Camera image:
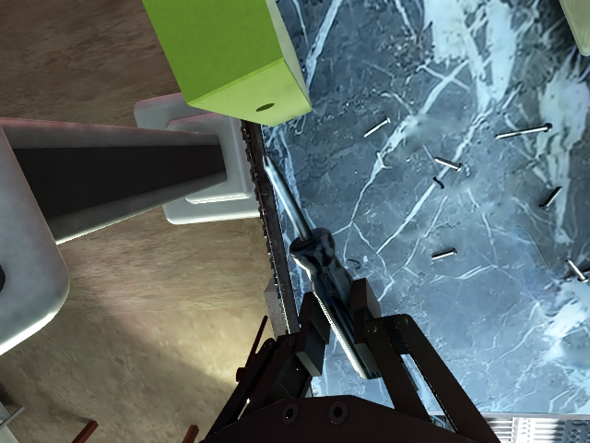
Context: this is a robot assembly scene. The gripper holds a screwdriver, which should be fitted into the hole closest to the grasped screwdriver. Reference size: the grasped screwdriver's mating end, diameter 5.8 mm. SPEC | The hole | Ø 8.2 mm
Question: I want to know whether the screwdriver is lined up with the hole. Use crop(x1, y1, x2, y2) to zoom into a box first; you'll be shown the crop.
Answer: crop(170, 50, 310, 190)
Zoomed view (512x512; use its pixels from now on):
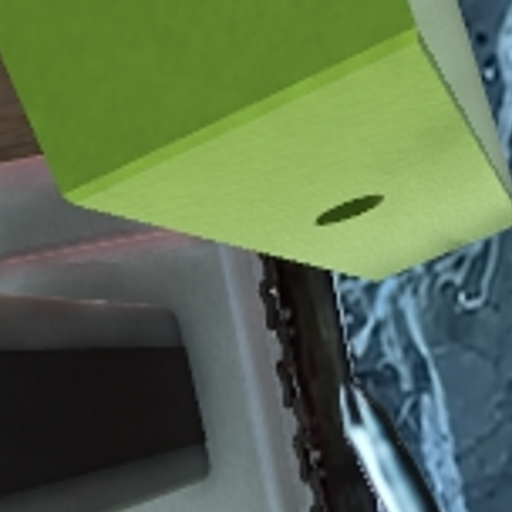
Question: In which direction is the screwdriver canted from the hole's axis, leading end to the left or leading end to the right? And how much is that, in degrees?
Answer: 7° left
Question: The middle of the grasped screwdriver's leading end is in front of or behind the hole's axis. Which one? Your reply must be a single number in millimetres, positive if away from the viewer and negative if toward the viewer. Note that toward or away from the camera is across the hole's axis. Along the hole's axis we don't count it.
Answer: -3
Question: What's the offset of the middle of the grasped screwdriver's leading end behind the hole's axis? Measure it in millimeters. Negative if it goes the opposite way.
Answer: -3
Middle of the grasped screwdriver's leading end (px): [344, 380]
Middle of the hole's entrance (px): [349, 210]
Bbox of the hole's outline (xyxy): [314, 194, 384, 225]
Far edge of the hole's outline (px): [351, 218]
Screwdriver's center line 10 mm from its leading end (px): [386, 461]
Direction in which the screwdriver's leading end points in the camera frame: [-0.45, -0.86, -0.24]
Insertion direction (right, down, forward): [-0.33, -0.91, -0.25]
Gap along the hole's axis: 17 mm
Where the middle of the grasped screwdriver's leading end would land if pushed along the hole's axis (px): [287, 227]
